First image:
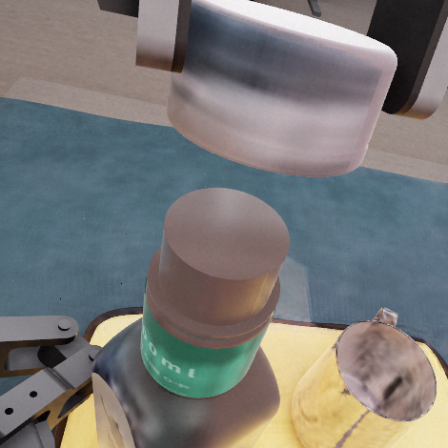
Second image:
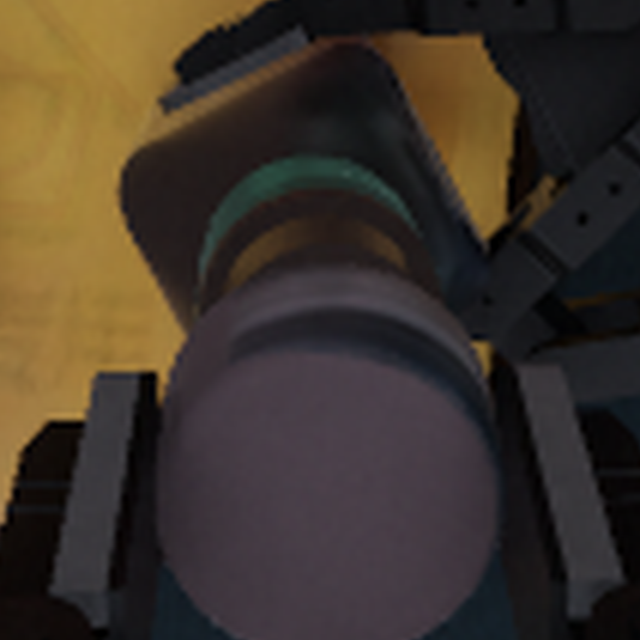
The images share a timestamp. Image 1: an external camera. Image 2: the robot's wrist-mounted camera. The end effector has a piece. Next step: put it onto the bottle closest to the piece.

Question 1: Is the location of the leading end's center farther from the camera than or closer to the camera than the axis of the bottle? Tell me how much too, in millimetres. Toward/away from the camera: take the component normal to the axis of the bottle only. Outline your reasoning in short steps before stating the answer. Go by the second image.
The second image: leading end at (326, 414), bottle at (329, 357)
The first image: leading end at (266, 131), bottle at (229, 228)
Let g be the gap along the axis, d the offset away from the second image's camera, and s the offset to the right in the second image
s ≈ -1.4 mm
In the second image it looks 6.4 mm out along the axis: 0.28 g + 0.96 d + 0.01 s = 6.4
In the first image it looks 20.7 mm out along the axis: 0.72 g + 0.63 d - 0.29 s = 20.7
Solving: g = 30.0 mm, d = -2.1 mm
=> closer, 2.1 mm
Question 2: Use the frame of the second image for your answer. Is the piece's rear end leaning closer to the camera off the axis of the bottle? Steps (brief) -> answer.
If it were straight, the piece would be seen about 18° from end-on
It's seen about 29° from end-on
Its rear end leans 29 - 18 = 11° farther from the camera, so its leading end points closer to the camera
=> no
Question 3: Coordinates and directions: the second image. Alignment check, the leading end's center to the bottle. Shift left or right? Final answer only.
right
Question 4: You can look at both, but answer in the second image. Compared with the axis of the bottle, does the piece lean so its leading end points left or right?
right
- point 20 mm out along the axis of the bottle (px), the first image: (246, 164)
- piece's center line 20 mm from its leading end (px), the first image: (293, 23)
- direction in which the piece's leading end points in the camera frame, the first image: [-0.24, 0.82, 0.51]
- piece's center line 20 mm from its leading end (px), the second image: (330, 509)
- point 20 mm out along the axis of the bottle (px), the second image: (336, 403)
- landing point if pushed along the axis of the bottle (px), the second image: (317, 343)
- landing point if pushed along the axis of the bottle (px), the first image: (236, 234)
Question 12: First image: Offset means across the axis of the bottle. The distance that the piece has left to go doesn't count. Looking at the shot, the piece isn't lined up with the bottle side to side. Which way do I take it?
Left
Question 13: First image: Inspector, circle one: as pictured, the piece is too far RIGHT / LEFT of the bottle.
Right
